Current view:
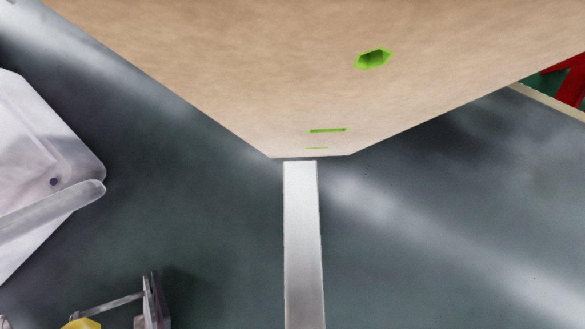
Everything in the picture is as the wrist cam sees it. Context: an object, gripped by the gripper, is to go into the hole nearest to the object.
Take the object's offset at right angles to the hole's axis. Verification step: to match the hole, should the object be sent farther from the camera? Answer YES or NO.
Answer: YES

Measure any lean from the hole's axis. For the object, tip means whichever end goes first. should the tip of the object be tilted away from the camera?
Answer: no

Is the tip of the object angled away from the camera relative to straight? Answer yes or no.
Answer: yes

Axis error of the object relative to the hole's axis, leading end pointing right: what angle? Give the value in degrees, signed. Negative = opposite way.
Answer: 1

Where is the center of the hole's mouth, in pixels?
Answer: (327, 130)

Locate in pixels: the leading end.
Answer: (299, 161)

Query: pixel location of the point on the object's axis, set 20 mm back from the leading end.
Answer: (301, 244)

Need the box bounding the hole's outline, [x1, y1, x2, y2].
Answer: [309, 128, 347, 132]

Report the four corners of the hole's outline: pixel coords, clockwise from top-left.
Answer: (310, 129), (347, 128), (344, 131), (309, 132)

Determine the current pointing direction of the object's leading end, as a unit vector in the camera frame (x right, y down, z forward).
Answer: [-0.02, -0.99, 0.12]

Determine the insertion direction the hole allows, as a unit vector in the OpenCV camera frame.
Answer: [-0.03, -1.00, 0.07]

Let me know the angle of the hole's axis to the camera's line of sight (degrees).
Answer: 77

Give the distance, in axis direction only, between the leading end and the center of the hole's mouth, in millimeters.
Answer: 9.0

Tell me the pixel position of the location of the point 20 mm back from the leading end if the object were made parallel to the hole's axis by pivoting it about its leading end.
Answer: (302, 242)

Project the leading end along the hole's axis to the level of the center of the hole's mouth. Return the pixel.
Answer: (298, 126)

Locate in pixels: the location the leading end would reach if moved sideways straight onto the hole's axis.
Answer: (329, 161)

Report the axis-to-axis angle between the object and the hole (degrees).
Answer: 3
